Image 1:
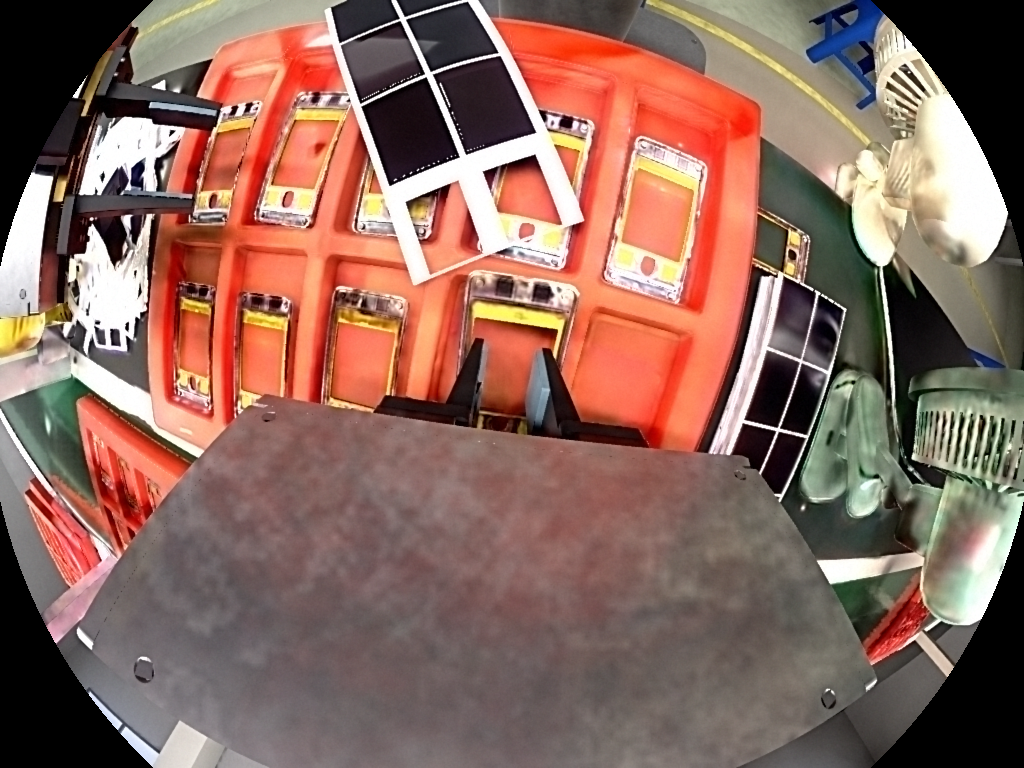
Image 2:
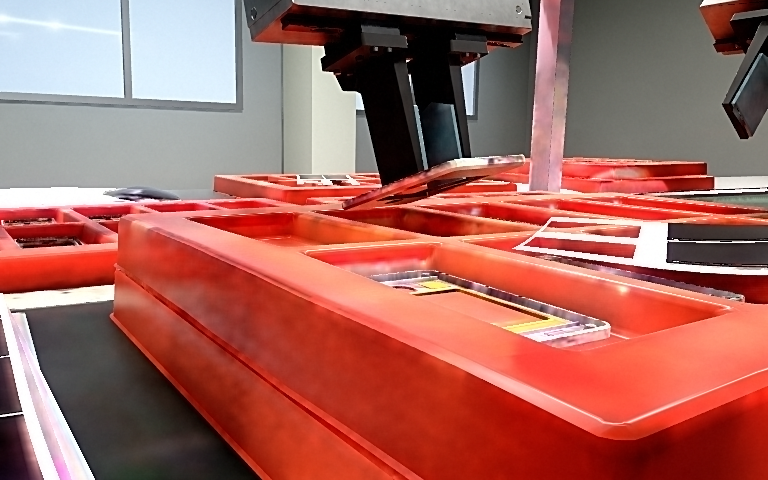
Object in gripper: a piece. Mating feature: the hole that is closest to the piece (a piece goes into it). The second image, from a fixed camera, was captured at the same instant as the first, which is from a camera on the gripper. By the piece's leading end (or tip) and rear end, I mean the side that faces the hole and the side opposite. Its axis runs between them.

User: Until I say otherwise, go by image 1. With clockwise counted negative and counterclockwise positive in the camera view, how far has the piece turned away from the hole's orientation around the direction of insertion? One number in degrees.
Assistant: +3°

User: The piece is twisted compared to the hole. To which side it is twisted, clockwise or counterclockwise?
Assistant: Counterclockwise

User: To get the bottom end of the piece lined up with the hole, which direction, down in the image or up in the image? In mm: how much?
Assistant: Down, 19 mm

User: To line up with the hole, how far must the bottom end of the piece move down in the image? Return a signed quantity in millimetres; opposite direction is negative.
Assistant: 19

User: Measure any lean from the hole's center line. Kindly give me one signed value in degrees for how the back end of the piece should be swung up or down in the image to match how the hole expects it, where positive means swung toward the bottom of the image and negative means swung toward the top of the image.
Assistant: -17°

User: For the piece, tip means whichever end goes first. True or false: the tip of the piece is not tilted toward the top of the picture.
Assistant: False

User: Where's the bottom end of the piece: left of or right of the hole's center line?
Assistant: Right

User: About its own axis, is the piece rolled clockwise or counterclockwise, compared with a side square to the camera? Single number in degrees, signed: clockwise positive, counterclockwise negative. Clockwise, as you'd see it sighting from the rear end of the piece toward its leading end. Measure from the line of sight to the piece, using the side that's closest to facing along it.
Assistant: 8
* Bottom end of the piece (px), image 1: (508, 372)
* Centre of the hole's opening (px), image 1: (485, 399)
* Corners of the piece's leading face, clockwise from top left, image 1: (468, 267), (580, 285), (538, 452), (451, 440)
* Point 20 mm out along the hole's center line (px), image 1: (482, 411)
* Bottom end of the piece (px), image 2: (428, 189)
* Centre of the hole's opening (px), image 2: (415, 220)
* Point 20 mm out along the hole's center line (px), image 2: (415, 183)
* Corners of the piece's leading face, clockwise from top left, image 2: (339, 211), (454, 170), (530, 163), (409, 203)
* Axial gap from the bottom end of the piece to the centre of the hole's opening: 18 mm
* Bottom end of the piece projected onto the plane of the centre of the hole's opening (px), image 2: (427, 225)
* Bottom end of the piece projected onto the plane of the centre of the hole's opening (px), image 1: (508, 364)

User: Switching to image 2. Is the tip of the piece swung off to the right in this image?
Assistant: Yes.

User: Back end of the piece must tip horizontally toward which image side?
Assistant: Right
